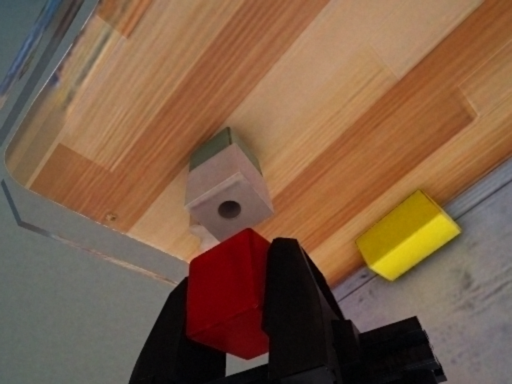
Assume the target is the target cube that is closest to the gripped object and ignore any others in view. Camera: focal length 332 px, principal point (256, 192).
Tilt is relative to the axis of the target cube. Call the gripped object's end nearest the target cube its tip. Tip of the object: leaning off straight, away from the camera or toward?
Toward
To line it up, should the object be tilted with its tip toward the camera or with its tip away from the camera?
Tilt it 8.8° with its tip away from the camera.
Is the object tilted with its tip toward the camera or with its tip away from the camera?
It's tilted 8.8° with its tip toward the camera.
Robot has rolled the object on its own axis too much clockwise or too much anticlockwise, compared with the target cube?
anticlockwise
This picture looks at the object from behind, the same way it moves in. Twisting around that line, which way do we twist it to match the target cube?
Clockwise.
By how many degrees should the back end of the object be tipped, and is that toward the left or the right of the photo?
2.8°, toward the right.
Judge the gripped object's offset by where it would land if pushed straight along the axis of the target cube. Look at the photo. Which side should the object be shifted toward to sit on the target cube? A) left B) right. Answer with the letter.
A
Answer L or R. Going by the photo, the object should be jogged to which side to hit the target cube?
L
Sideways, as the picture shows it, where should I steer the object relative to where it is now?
Further left
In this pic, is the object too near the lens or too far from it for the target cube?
Too far
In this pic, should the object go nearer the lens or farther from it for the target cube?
Nearer
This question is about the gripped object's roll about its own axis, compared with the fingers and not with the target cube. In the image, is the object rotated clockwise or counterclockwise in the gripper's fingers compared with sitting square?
counterclockwise
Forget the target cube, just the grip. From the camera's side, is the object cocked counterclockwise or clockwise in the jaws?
counterclockwise
